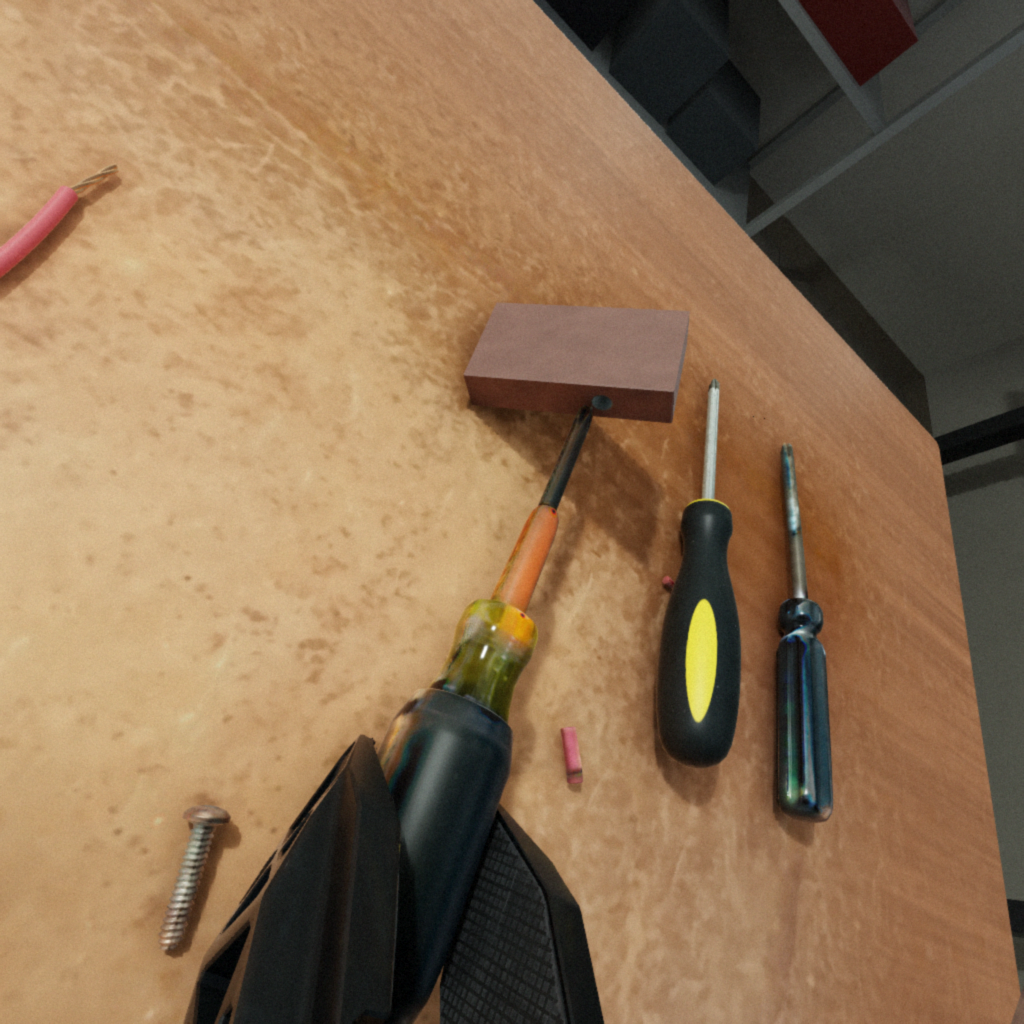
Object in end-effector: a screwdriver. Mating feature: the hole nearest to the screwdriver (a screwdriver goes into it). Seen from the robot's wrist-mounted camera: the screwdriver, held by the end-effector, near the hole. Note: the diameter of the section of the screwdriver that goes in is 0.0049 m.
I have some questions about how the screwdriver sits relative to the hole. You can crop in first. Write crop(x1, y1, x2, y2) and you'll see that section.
crop(510, 380, 630, 500)
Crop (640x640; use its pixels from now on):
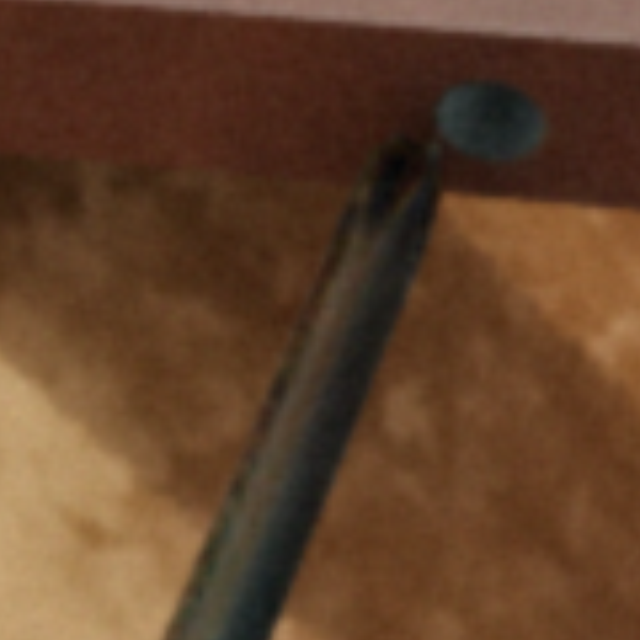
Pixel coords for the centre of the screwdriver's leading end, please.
[417, 150]
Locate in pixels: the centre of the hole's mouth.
[490, 122]
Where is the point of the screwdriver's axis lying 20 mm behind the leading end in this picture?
[301, 427]
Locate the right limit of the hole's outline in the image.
[541, 135]
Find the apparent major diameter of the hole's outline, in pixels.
106
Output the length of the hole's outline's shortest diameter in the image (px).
74
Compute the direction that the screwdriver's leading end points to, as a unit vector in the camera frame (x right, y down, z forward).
[0.35, -0.77, 0.53]
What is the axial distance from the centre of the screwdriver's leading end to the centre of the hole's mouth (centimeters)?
0.10
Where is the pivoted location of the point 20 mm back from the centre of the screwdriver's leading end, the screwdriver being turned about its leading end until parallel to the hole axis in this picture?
[334, 436]
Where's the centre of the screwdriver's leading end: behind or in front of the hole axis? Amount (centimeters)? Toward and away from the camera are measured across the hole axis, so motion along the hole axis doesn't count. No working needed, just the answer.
0.24 cm behind
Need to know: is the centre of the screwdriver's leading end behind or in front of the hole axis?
behind
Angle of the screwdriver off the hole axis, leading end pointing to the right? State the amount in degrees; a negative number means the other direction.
5
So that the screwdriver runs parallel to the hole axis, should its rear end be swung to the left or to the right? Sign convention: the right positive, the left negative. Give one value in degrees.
5
